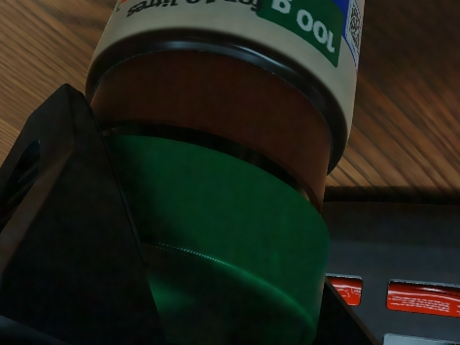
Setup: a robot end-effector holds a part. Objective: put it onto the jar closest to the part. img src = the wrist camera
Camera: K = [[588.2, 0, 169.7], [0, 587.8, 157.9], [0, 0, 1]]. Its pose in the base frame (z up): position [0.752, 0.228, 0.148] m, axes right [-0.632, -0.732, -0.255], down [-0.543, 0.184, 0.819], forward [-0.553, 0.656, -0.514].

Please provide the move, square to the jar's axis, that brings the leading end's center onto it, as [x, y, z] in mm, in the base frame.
[1.3, -2.5, 0.0]

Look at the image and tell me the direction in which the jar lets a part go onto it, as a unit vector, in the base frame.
[0.00, 0.00, -1.00]

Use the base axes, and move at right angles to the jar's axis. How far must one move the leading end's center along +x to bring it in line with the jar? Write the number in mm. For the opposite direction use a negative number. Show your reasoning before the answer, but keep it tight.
Move right ≈ 0.8 mm, along [-0.73, -0.69, 0.00]
Move to the far side ≈ -2.7 mm, along [-0.69, 0.73, 0.00]
x: 0.8 × -0.73 + -2.7 × -0.69 = 1.3 mm
=> +1.3

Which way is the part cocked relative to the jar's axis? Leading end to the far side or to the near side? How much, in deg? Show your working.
If it were straight, the part would be seen about 65° from end-on
It's seen about 65° from end-on
Its back end leans 65 - 65 = 0°
=> 0°

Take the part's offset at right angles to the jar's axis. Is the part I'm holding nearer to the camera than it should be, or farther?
It's farther than it should be.

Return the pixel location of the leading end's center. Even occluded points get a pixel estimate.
(180, 221)

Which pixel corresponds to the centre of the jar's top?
(190, 197)

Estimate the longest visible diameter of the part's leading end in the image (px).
297

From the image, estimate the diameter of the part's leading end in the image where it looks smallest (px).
130

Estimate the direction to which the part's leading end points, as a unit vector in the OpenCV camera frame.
[0.25, -0.82, 0.51]

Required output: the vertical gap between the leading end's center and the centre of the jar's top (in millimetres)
5.2

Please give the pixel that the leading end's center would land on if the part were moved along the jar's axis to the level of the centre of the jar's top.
(186, 202)
